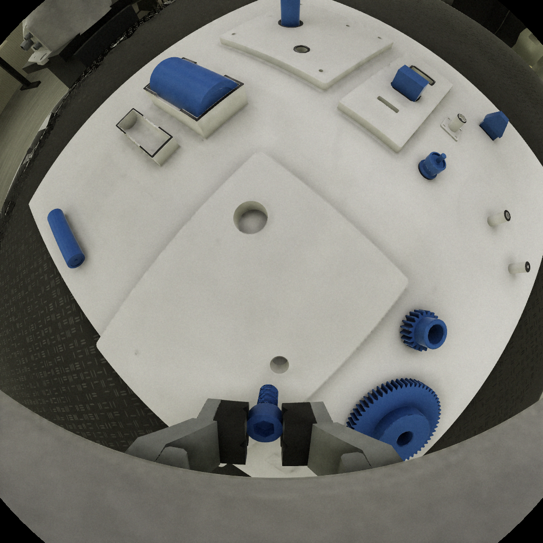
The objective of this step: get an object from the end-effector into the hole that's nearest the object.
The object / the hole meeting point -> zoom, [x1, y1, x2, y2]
[190, 310, 320, 440]
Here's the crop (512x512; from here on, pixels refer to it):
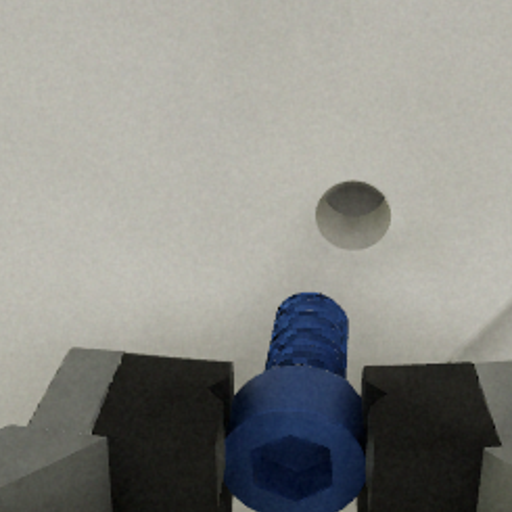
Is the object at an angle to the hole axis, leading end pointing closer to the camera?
Yes
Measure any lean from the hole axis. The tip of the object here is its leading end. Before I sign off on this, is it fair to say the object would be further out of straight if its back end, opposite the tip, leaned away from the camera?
Yes
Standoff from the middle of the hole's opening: 14 mm
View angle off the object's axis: 28 deg
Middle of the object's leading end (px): [311, 322]
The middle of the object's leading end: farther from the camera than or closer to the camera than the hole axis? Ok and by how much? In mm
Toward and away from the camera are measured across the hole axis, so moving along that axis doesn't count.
Farther, 8 mm
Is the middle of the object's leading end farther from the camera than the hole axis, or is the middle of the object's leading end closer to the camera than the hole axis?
Farther
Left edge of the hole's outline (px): [316, 213]
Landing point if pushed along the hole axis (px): [318, 276]
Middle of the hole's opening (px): [353, 216]
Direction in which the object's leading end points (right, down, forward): [0.05, 0.01, 1.00]
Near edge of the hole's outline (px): [356, 181]
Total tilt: 3 deg
